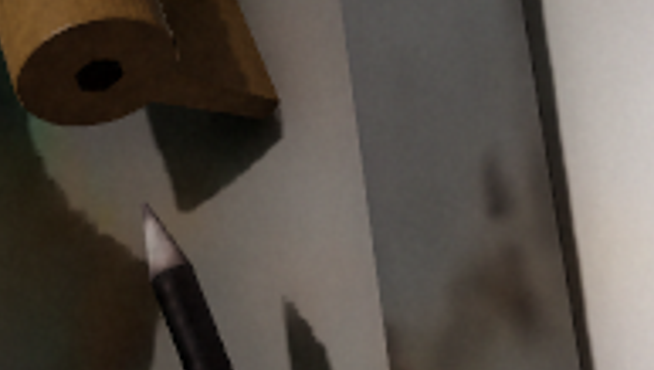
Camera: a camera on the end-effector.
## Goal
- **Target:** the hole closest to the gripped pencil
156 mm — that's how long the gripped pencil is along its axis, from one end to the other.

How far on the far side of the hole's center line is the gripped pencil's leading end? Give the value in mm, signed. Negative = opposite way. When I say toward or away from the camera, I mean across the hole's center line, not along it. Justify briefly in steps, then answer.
Leading end at (143, 203), hole at (98, 75)
Gap along the axis ≈ 26.4 mm
Pushed straight in, it lands at (98, 69)
Its miss has a component of 5.9 px toward the camera
Scale that way ≈ 3.9 px/mm
Offset = 5.9 / 3.9 = 1.5 mm
Answer: -1.5

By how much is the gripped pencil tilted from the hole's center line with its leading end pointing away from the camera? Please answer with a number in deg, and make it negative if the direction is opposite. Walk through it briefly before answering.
If it were straight, the gripped pencil would be seen about 59° from end-on
It's seen about 66° from end-on
Its back end leans 66 - 59 = 7° away from the camera, so its leading end points toward the camera
Answer: -7

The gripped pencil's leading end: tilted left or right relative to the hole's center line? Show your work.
Leading end at (143, 203)
20 mm back along its center line: (189, 321)
If it were straight, that would be at (182, 317)
The difference has a component of 5.3 px right
At about 6.98 px/mm, that's 5.3 / 6.98 = 0.8 mm
Its back end leans asin(0.8 / 20) = 2° that way, so its leading end points left
Answer: Left

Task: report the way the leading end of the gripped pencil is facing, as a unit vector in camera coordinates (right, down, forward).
[-0.38, -0.87, 0.31]

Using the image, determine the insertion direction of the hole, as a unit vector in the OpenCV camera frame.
[-0.35, -0.84, 0.43]

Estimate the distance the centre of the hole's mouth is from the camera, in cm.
18.9 cm

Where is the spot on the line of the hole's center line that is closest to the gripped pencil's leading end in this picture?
(144, 208)
